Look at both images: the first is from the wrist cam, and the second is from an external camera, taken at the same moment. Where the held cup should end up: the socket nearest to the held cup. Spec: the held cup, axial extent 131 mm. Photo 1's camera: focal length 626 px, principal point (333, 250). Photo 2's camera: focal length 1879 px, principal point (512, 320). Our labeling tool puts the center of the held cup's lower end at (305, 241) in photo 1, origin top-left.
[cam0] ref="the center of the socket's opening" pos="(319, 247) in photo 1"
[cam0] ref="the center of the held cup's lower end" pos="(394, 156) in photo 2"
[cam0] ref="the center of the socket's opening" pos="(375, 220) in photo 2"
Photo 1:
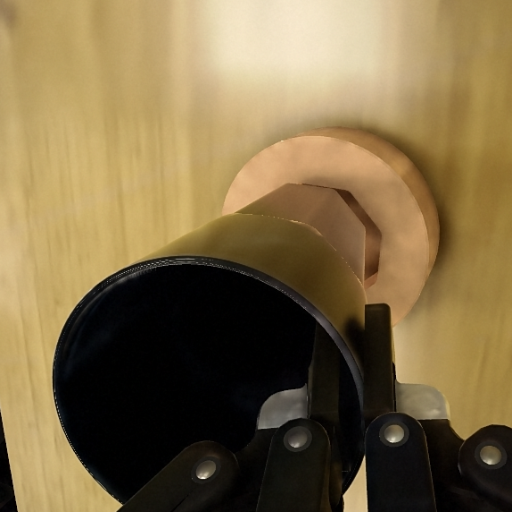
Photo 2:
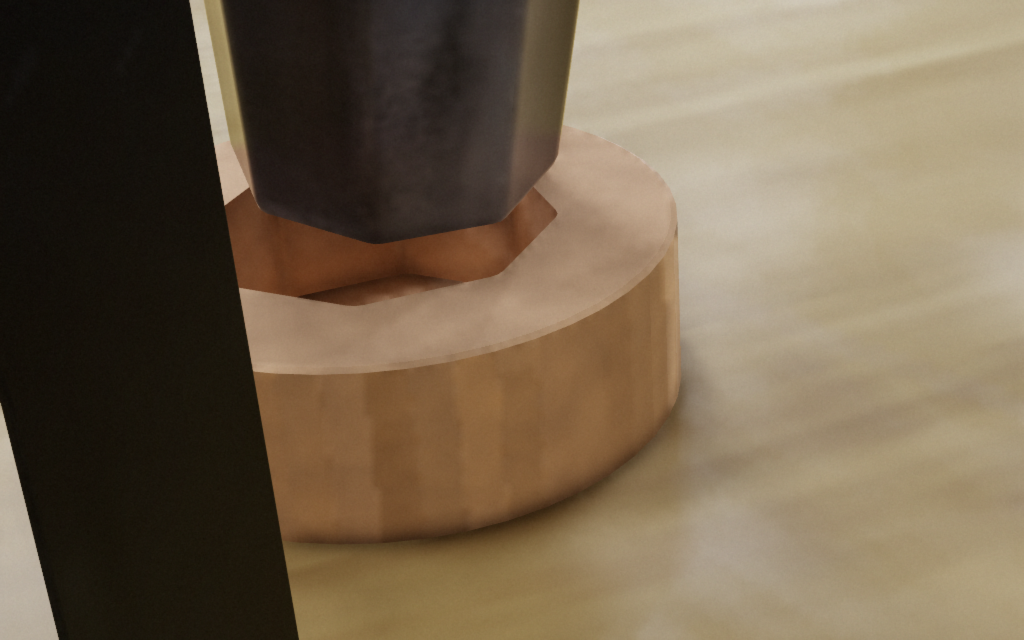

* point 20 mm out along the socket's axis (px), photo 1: (303, 261)
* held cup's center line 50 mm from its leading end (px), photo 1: (280, 284)
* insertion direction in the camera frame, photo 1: [0.30, -0.31, 0.90]
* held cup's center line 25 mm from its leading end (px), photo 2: (390, 18)
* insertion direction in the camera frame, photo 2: [0.06, 0.88, 0.47]
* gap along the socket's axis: 9.2 mm
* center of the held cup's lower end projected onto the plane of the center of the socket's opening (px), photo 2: (399, 207)
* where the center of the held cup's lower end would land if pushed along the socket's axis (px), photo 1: (312, 235)
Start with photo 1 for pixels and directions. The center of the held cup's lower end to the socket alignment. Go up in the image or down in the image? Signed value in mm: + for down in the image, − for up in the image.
5.3
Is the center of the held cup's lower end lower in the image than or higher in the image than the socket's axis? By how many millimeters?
higher, 5.3 mm
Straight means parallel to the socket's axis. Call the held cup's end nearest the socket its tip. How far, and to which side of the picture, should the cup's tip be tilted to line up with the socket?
10° to the right
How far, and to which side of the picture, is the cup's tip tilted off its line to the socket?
10° to the left
